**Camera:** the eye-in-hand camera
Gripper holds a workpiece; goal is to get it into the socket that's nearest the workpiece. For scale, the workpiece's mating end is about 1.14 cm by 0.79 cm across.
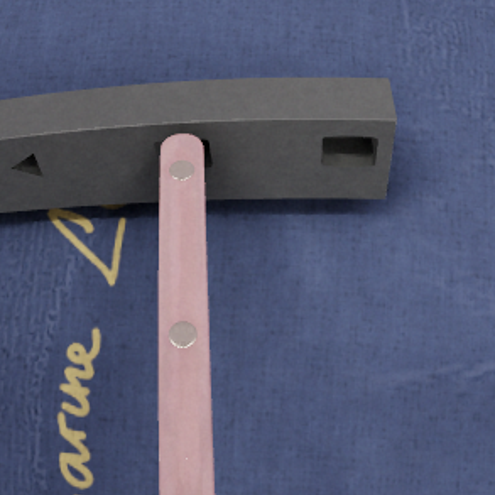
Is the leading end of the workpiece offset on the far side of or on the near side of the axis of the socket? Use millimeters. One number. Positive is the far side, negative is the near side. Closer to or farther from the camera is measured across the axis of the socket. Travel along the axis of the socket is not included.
-8.1
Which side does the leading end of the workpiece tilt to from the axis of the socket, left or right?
left
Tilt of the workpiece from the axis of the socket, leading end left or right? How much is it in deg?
left, 6°
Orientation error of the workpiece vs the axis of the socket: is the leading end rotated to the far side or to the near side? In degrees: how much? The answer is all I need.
near side, 7°
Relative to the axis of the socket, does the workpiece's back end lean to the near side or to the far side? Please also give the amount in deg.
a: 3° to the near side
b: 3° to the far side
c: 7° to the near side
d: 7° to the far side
d
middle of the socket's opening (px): (183,154)
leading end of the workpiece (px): (182,141)
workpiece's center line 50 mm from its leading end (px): (183,305)
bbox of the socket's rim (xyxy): [153, 138, 212, 170]
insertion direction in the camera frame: [0.04, -0.90, 0.43]
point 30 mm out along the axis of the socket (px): (173,235)
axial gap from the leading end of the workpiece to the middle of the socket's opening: 3.1 mm
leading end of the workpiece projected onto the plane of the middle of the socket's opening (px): (183,133)
